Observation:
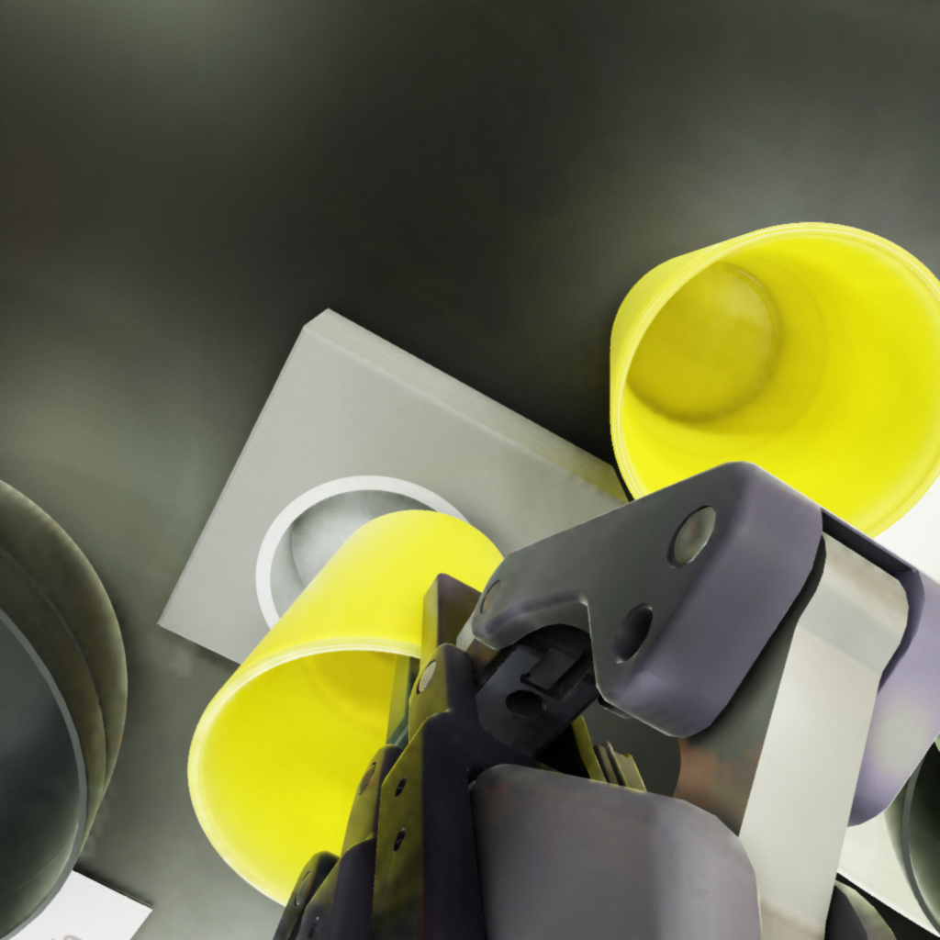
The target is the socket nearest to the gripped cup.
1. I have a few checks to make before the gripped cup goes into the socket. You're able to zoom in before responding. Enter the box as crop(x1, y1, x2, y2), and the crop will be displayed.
crop(200, 320, 780, 900)
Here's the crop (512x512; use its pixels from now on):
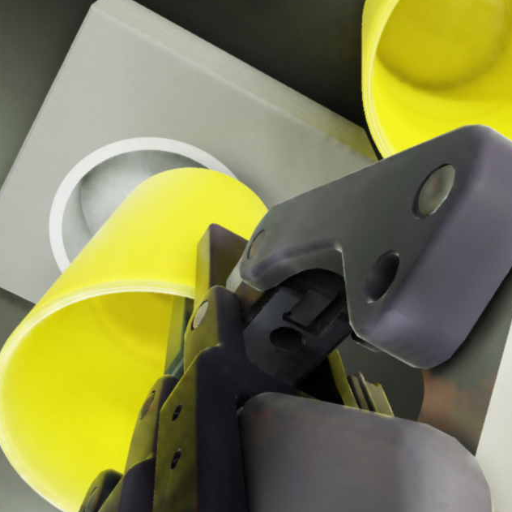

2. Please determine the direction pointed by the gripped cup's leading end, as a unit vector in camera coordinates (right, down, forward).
[0.07, -0.38, 0.92]

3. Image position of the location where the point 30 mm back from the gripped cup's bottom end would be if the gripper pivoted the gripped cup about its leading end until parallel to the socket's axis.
(187, 285)

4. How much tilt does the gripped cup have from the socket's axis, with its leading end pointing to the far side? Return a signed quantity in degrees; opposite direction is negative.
-4.2

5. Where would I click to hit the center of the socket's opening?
(153, 236)

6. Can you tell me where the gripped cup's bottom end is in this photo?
(195, 238)

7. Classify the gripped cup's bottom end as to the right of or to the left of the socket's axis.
right

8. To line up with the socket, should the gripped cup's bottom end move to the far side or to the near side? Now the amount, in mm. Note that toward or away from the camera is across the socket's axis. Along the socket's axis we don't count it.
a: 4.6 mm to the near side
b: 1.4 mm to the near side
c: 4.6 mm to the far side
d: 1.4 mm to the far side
c

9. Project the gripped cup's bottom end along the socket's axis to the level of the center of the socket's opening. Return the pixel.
(196, 233)

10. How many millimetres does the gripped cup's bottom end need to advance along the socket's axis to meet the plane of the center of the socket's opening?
3.9 mm

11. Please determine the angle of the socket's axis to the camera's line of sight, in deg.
28.3 degrees
